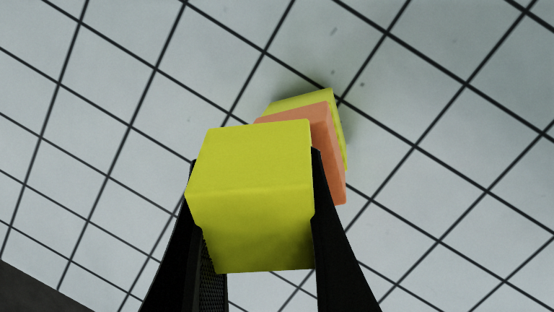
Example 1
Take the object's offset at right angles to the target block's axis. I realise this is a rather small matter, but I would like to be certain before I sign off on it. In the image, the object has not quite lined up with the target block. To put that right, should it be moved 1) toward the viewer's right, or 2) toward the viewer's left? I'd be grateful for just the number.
1
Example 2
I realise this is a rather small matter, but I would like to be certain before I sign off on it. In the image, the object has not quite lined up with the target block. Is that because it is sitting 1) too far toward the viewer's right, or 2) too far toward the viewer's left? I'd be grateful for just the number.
2
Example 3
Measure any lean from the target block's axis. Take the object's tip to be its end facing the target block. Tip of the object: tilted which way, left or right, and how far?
9.4° to the left
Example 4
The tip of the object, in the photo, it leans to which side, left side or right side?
left
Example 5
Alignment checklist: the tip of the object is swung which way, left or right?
left
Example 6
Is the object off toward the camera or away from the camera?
toward the camera
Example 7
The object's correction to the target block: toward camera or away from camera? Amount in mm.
Away from camera, 3.0 mm.
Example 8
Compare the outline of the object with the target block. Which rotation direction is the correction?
Counterclockwise
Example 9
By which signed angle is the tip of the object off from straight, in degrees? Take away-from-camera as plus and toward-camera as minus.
-12.1°
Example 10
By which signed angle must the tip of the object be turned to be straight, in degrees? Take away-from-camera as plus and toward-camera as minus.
+12.1°
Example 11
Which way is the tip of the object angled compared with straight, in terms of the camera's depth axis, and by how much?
Toward the camera, 12.1°
